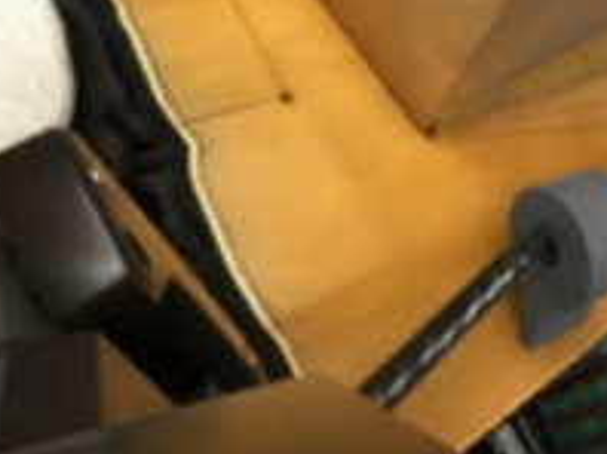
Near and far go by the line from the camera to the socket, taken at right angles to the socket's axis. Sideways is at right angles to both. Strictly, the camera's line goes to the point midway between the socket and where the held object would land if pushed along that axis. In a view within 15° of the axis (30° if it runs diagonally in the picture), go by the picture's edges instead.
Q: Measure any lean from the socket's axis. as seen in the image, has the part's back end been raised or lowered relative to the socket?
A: it's been lowered.

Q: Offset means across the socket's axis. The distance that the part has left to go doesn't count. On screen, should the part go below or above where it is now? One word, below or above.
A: below

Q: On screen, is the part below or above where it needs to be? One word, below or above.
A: above

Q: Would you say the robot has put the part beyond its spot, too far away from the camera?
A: No

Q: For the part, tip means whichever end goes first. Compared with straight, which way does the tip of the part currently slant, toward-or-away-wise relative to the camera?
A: Away from the camera
